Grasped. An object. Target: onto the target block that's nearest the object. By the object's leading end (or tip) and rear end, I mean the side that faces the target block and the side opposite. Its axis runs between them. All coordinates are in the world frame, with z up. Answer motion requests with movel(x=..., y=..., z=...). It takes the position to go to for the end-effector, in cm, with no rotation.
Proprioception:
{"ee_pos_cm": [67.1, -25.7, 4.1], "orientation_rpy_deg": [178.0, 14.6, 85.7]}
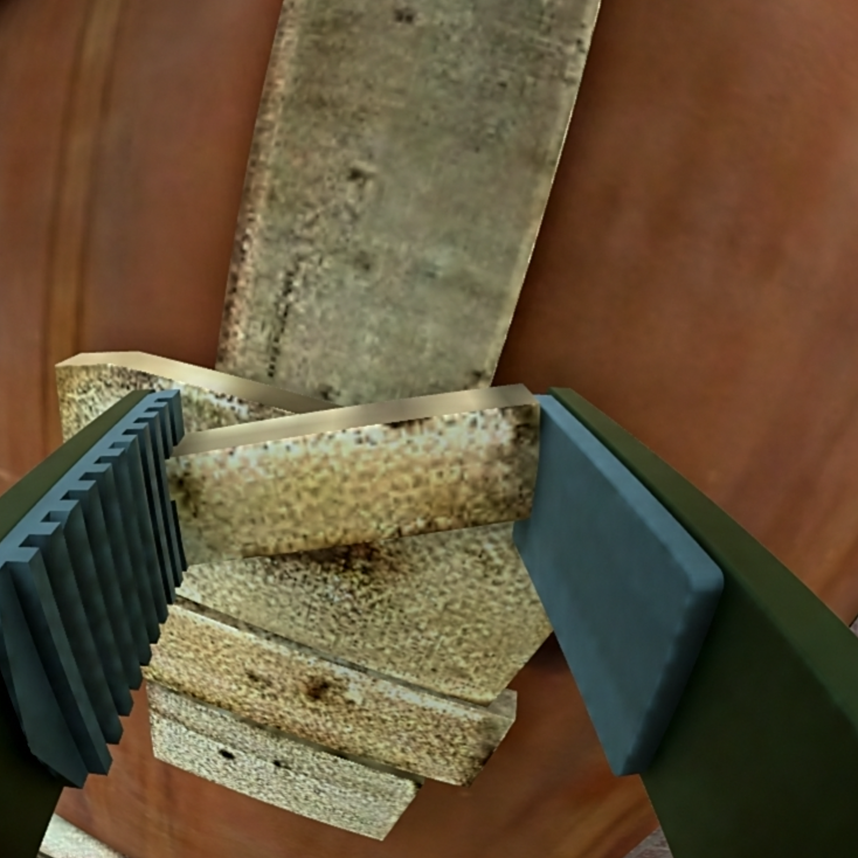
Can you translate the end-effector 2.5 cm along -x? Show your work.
Now at [67.1, -25.7, 4.1]
Move by [-2.5, 0.0, 0.0]
x: 67.1 - 2.5 = 64.6
y: -25.7 + 0.0 = -25.7
z: 4.1 + 0.0 = 4.1
So: movel(x=64.6, y=-25.7, z=4.1)
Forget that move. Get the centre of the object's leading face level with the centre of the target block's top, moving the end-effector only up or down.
movel(x=67.1, y=-25.7, z=3.1)
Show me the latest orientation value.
[178.0, 14.6, 85.7]
